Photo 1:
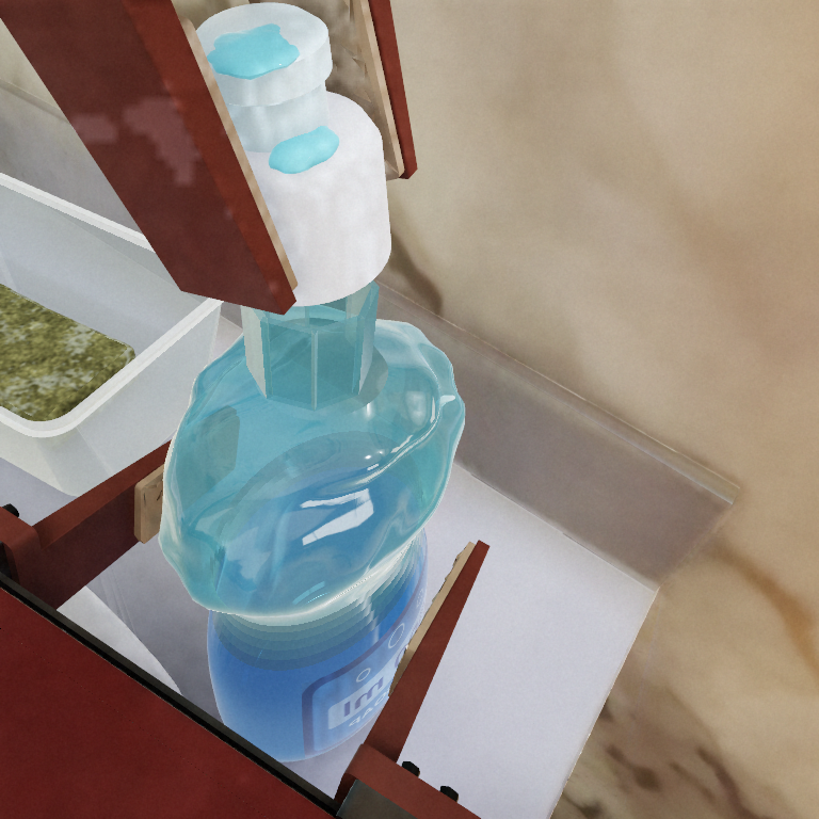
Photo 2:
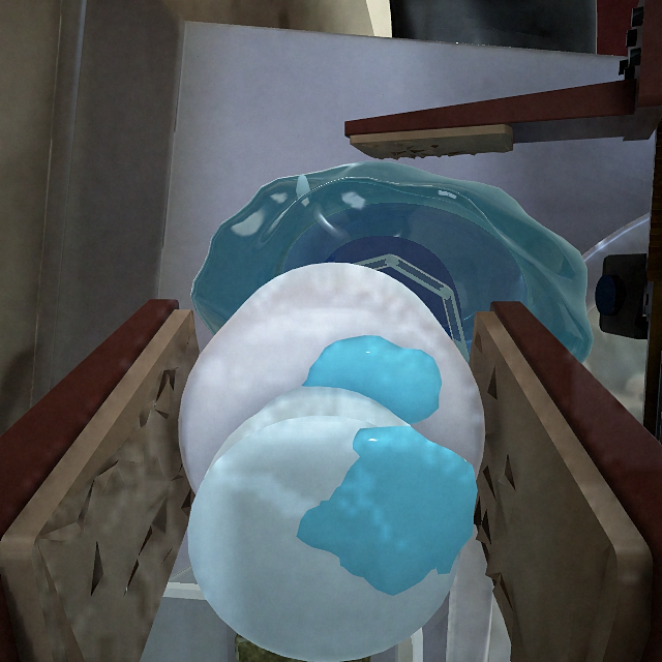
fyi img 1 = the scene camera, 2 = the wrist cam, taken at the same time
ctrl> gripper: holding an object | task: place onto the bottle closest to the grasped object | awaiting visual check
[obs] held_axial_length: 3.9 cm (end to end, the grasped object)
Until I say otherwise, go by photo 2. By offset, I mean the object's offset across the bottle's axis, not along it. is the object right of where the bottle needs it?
no
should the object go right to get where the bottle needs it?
yes
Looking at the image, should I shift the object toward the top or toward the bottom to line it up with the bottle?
Shift it toward the top of the image.
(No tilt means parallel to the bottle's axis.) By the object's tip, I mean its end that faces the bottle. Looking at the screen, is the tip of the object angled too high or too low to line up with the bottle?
Too high
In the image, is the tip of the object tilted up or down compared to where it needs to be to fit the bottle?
up
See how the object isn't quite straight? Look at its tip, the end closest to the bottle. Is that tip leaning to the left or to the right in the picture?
Left
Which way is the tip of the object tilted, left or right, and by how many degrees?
Left, 8.0 degrees
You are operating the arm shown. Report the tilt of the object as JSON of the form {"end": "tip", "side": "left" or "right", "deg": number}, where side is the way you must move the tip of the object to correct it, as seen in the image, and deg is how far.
{"end": "tip", "side": "right", "deg": 8.0}
